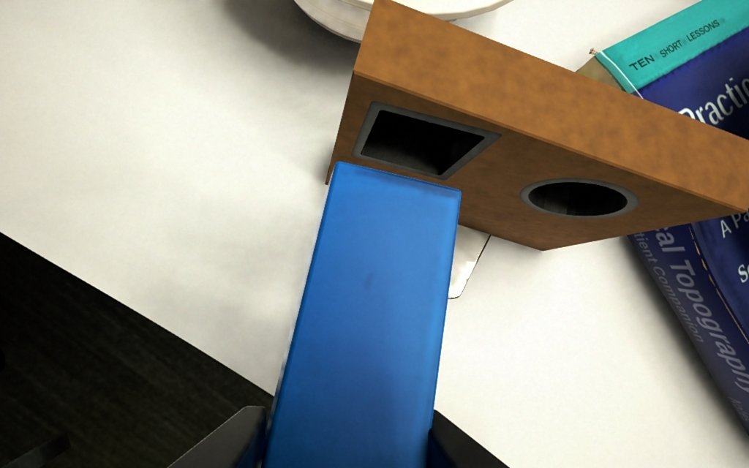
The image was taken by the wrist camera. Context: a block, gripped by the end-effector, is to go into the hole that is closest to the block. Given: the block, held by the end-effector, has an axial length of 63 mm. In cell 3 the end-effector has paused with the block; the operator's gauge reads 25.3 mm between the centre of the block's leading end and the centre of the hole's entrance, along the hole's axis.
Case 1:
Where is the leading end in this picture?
[381, 196]
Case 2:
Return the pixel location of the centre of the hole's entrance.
[414, 146]
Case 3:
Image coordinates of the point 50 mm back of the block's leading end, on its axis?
[340, 398]
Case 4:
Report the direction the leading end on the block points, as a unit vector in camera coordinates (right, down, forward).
[0.19, -0.94, 0.29]
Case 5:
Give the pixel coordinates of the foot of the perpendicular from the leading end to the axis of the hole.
[396, 219]
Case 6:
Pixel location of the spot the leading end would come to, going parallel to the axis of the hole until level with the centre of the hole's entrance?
[403, 112]
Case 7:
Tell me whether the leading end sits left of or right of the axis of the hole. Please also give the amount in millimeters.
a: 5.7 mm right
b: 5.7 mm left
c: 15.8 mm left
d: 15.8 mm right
b
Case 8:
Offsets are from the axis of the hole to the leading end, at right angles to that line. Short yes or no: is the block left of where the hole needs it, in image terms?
Yes
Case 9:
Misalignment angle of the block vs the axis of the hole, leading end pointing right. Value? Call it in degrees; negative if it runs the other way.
-3
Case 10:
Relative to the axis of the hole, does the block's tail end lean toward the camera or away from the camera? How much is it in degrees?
Toward, 4°
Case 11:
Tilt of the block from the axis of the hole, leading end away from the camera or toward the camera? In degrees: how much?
Away, 4°
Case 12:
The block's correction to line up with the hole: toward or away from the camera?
Away
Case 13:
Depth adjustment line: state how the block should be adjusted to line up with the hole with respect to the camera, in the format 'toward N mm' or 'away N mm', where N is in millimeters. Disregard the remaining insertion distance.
away 18.8 mm
